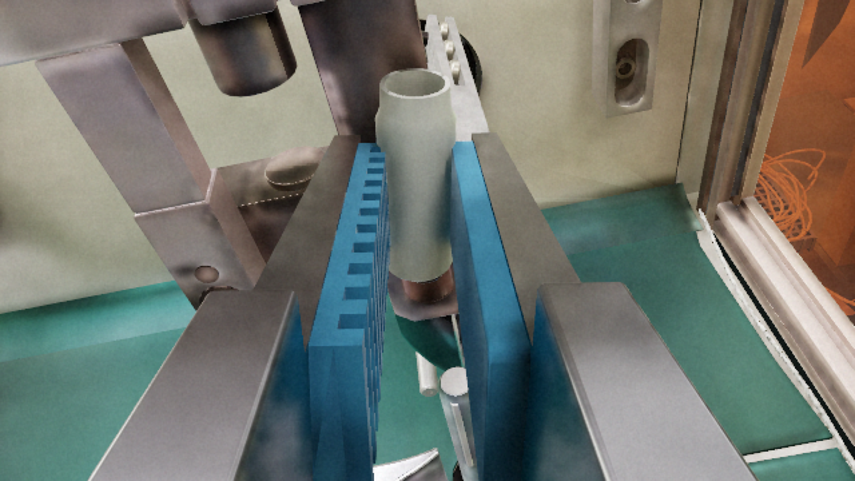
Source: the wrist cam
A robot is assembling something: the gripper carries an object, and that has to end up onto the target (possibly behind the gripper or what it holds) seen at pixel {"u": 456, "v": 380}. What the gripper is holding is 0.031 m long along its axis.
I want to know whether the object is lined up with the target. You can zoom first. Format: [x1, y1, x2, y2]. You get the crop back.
[180, 1, 660, 481]
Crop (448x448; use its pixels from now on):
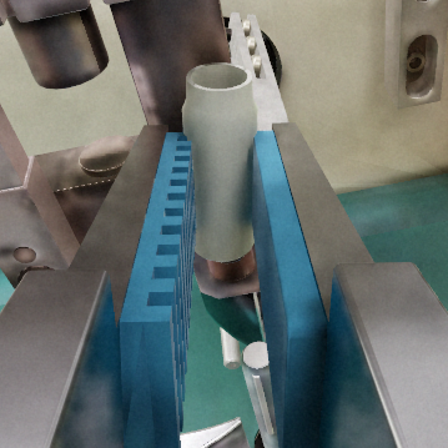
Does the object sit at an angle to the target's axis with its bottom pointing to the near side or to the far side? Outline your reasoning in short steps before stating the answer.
If it were straight, the object would be seen about 45° from end-on
It's seen about 49° from end-on
Its rear end leans 49 - 45 = 4° to the far side, so its bottom points to the near side
Final answer: near side
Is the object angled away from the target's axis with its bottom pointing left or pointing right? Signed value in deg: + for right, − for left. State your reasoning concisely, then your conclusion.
Bottom at [222, 241]
30 mm back along its center line: [219, 79]
If it were straight, that would be at [183, 91]
The difference has a component of 37.3 px right
At about 7.23 px/mm, that's 37.3 / 7.23 = 5.2 mm
Its rear end leans asin(5.2 / 30) = 10° that way, so its bottom points left
Final answer: -10
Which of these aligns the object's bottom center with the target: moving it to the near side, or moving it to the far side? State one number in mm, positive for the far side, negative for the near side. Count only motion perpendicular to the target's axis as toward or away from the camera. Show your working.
Bottom at [222, 241], target at [257, 354]
Gap along the axis ≈ 25.2 mm
Pushed straight on, it lands at [244, 327]
Its miss has a component of 29.8 px to the far side
Scale that way ≈ 4.21 px/mm
Offset = 29.8 / 4.21 = 7.1 mm
Final answer: -7.1
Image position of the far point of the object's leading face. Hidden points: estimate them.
[217, 222]
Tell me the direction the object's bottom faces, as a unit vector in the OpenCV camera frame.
[0.01, 0.78, 0.63]
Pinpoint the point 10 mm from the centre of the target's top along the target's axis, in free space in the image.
[250, 323]
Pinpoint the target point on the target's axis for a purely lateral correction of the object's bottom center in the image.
[237, 269]
